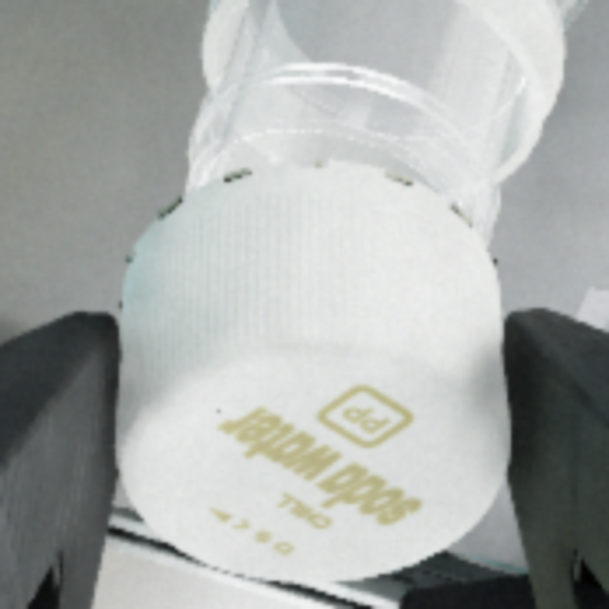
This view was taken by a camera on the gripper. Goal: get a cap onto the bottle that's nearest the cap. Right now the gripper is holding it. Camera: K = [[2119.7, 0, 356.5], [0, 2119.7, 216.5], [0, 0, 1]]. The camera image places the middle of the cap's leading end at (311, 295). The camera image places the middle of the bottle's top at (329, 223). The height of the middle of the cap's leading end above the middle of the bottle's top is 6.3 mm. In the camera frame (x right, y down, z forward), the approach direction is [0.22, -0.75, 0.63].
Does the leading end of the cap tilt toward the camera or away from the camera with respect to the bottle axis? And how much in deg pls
8° away

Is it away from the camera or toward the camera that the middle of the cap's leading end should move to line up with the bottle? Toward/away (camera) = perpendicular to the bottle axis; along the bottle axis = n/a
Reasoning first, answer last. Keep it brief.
Leading end at (311, 295), bottle at (329, 223)
Gap along the axis ≈ 6.3 mm
Pushed straight on, it lands at (329, 236)
Its miss has a component of 12.6 px away from the camera
Scale that way ≈ 7.54 px/mm
Offset = 12.6 / 7.54 = 1.7 mm
Answer: toward

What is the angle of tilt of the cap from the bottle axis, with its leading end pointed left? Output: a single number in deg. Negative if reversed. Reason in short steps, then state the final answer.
Leading end at (311, 295)
10 mm back along its center line: (312, 388)
If it were straight, that would be at (281, 393)
The difference has a component of 28.3 px right
At about 12.88 px/mm, that's 28.3 / 12.88 = 2.2 mm
Its rear end leans asin(2.2 / 10) = 13° that way, so its leading end points left
Answer: +13

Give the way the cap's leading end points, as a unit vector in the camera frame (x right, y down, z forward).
[-0.03, -0.70, 0.71]

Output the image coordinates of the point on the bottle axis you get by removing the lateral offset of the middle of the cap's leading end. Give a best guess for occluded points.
(311, 282)
